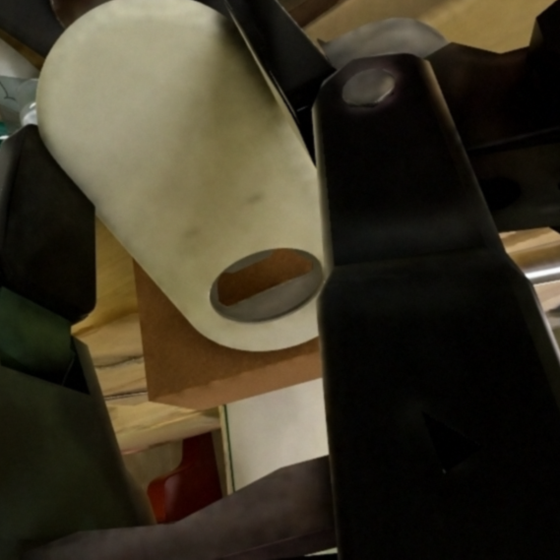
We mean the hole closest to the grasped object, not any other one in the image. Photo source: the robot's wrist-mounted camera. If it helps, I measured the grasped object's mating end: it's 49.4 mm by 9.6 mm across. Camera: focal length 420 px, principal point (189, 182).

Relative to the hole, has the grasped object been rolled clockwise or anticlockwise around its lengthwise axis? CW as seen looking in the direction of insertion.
anticlockwise
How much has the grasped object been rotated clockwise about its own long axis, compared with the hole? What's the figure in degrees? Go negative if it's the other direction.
-3
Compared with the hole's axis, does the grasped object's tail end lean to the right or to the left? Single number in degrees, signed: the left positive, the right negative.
10
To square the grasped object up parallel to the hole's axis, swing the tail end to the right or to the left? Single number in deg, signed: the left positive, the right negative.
-10
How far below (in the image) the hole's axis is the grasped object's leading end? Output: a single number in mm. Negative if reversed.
11.2
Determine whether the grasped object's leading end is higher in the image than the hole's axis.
no
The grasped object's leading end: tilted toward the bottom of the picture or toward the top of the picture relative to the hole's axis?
down
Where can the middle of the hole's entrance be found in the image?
(285, 303)
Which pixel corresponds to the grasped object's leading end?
(302, 335)
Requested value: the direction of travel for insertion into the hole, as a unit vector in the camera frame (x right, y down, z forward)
[0.39, 0.49, 0.78]
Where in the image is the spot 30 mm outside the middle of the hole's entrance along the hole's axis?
(262, 273)
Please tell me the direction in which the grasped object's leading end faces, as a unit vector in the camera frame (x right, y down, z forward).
[0.51, 0.74, 0.44]
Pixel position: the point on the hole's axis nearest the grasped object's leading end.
(283, 299)
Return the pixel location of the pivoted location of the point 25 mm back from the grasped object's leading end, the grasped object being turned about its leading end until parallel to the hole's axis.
(284, 314)
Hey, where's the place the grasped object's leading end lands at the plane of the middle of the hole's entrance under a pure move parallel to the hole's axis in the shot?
(304, 337)
